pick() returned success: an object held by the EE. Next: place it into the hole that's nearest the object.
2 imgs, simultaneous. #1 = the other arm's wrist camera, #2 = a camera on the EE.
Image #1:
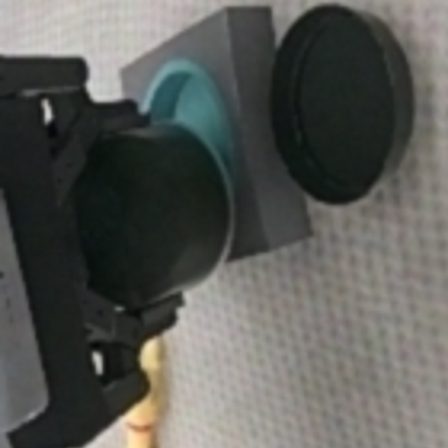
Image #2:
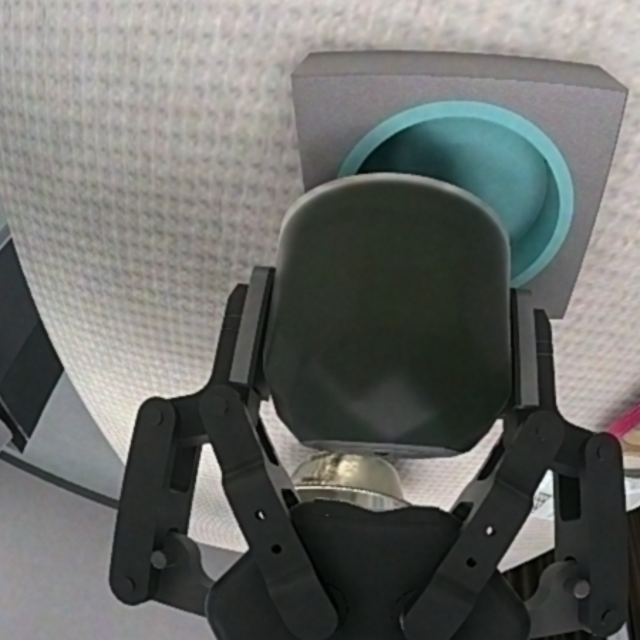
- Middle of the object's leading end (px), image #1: (172, 206)
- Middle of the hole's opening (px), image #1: (183, 156)
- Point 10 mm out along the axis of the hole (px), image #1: (168, 159)
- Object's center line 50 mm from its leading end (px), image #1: (110, 224)
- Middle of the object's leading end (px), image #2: (393, 248)
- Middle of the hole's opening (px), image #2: (453, 218)
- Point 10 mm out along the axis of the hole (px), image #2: (456, 235)
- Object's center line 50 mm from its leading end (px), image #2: (385, 398)
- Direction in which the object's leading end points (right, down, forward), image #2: [0.04, -0.86, 0.50]
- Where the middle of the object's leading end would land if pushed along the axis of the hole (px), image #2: (395, 223)
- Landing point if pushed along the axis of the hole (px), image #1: (195, 200)
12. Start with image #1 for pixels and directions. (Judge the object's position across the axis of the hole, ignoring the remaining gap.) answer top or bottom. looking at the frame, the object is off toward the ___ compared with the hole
bottom
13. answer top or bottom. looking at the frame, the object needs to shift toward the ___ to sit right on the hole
top
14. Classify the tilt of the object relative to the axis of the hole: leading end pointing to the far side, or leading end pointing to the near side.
Far side
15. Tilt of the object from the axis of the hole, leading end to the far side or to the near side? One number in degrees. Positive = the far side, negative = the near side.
20
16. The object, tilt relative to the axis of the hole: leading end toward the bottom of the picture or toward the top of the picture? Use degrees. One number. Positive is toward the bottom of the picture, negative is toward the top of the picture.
0
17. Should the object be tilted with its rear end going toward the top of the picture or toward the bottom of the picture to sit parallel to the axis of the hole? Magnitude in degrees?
0°
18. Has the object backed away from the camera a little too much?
No
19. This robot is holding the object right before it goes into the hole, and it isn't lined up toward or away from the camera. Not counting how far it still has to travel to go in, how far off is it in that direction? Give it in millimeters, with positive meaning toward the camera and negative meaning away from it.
+3.8 mm
